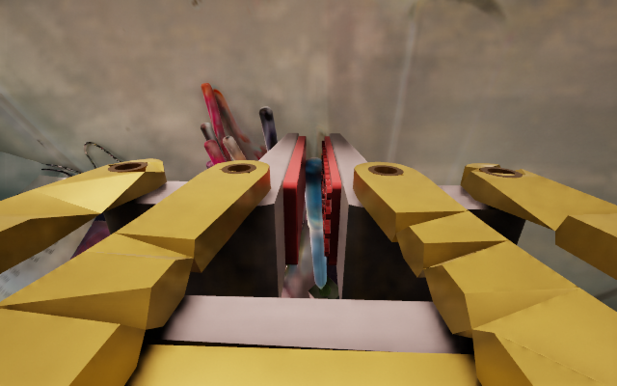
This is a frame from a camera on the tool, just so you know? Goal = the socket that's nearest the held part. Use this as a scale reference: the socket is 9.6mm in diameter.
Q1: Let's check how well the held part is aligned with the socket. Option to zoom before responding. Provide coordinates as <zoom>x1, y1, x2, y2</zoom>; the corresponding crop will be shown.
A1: <zoom>270, 230, 370, 330</zoom>
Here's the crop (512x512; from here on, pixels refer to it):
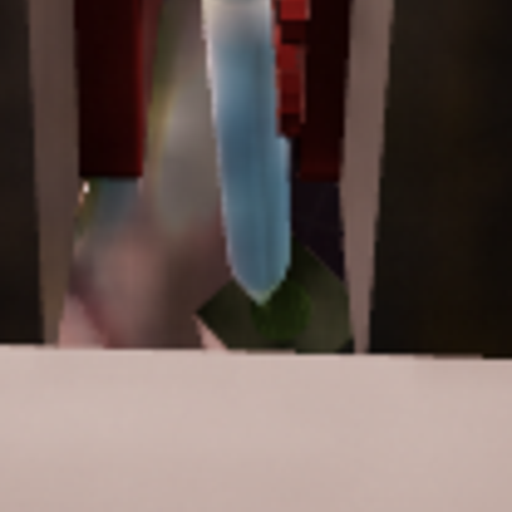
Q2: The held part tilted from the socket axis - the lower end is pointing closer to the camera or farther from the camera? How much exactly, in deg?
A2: 1° farther
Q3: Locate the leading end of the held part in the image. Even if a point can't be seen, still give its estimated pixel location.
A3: (261, 299)
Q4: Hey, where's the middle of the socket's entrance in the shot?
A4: (280, 308)
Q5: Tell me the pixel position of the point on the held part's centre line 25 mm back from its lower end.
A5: (257, 228)
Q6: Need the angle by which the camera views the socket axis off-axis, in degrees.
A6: 22
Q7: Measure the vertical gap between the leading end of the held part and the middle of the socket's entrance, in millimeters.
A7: 5
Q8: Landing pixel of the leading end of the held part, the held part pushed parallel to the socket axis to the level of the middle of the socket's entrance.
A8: (264, 312)
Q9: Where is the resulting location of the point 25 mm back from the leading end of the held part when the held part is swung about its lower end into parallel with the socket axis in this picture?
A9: (245, 227)
